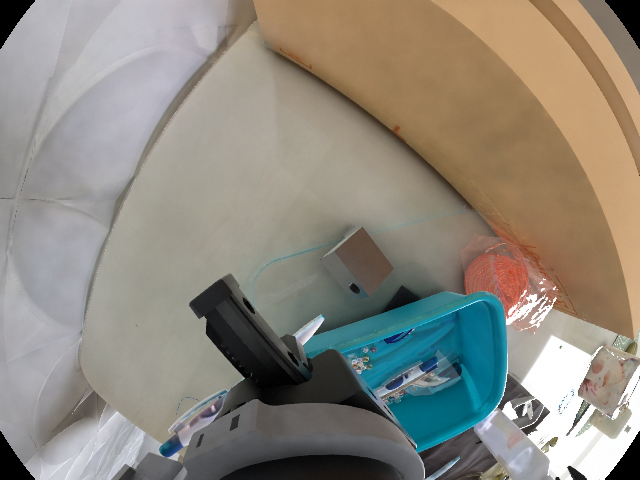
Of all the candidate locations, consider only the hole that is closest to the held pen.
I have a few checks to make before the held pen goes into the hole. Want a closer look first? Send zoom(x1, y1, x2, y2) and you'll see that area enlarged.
zoom(280, 260, 380, 360)
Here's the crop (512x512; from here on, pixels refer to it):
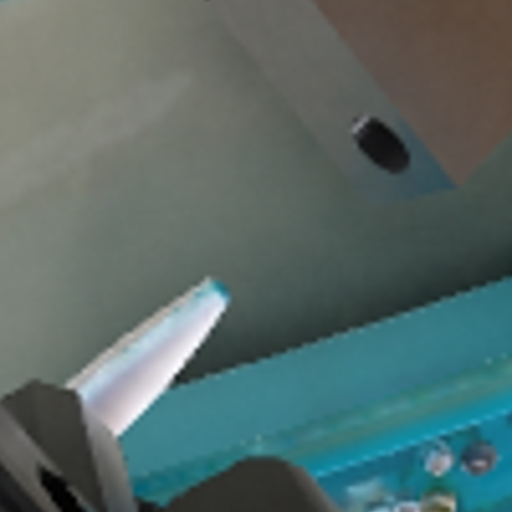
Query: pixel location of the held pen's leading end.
(221, 287)
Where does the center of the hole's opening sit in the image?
(380, 144)
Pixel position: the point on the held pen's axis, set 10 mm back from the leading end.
(167, 338)
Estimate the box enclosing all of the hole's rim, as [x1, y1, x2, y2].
[351, 116, 409, 172]
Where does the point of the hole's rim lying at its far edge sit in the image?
(367, 157)
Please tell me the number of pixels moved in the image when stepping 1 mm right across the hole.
7.3
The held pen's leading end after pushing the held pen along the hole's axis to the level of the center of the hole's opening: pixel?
(363, 145)
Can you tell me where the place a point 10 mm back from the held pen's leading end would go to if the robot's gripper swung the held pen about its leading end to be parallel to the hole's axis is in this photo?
(168, 338)
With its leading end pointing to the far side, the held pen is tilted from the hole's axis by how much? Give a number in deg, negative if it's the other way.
-1.8
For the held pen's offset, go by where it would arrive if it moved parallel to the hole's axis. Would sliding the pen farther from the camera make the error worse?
Yes
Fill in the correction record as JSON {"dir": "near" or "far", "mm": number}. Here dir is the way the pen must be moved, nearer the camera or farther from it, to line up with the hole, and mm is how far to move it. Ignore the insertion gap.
{"dir": "near", "mm": 3}
